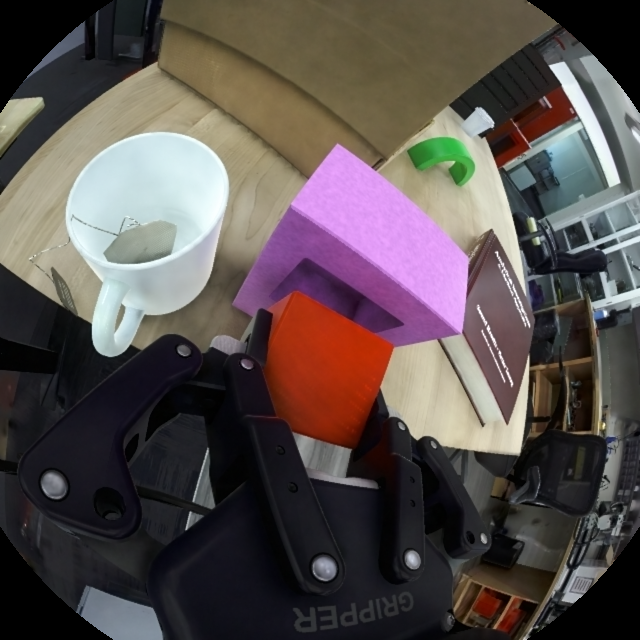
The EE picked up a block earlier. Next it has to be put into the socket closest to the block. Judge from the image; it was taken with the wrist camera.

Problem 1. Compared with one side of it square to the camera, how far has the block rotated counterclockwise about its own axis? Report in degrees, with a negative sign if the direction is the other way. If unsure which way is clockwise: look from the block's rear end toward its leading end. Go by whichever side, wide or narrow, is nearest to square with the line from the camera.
-20.8

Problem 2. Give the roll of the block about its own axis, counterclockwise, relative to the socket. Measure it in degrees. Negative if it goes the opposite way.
0.0

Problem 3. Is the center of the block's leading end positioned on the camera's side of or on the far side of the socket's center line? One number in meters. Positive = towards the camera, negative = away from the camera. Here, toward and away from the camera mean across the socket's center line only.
-0.0026

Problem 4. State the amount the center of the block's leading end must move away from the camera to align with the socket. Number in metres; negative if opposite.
-0.0026

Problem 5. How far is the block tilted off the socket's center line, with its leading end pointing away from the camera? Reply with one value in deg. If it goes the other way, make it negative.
-6.9

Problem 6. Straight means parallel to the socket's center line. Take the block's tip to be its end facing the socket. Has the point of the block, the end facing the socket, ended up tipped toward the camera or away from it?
Toward the camera

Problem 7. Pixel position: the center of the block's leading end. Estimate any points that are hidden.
(324, 324)

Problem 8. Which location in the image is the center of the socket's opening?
(329, 308)

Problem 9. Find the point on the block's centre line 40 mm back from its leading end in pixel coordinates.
(293, 399)

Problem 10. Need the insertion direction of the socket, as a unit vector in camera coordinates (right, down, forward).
[0.36, -0.85, 0.39]

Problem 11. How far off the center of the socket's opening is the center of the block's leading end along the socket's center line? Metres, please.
0.0074 m

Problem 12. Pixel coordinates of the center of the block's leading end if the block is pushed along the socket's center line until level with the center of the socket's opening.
(329, 311)

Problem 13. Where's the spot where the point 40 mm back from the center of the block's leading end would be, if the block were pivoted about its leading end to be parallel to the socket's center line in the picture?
(292, 399)

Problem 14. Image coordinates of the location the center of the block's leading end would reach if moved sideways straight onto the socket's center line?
(324, 321)

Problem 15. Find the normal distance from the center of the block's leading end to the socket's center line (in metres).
0.0027 m
